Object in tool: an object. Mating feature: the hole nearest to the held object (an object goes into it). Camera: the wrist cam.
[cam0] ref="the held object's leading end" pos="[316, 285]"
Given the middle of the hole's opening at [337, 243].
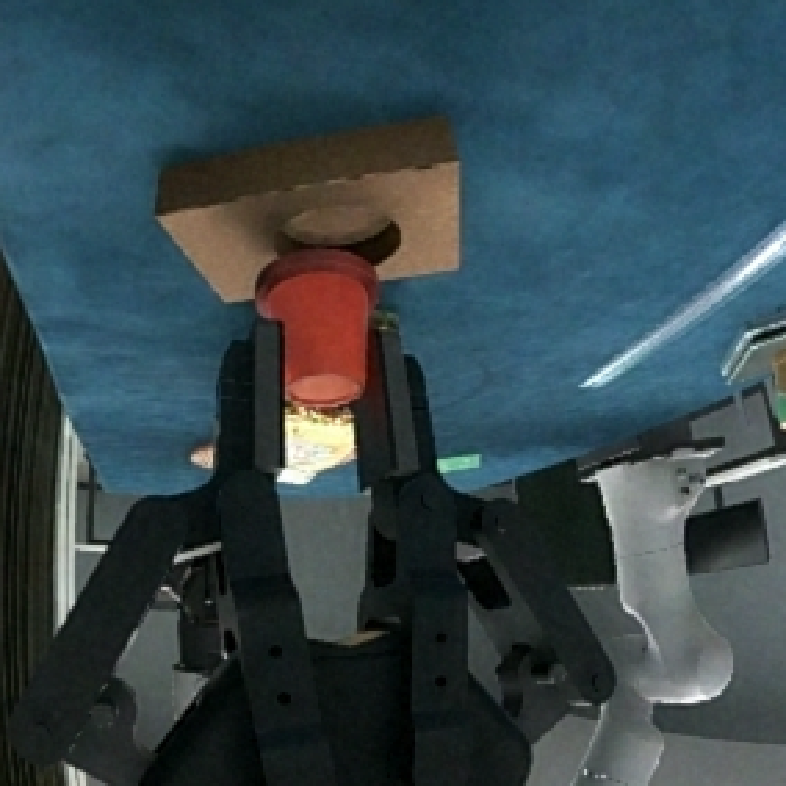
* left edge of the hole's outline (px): [273, 248]
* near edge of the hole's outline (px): [336, 206]
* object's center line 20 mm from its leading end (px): [320, 352]
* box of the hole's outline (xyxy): [273, 206, 401, 274]
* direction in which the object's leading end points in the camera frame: [-0.06, -0.85, 0.52]
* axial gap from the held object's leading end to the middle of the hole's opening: 13 mm
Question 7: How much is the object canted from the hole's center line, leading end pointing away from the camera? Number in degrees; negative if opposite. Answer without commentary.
6
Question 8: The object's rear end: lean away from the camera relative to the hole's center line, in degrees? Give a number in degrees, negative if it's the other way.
-6
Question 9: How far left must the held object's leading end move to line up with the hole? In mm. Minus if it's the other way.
-7
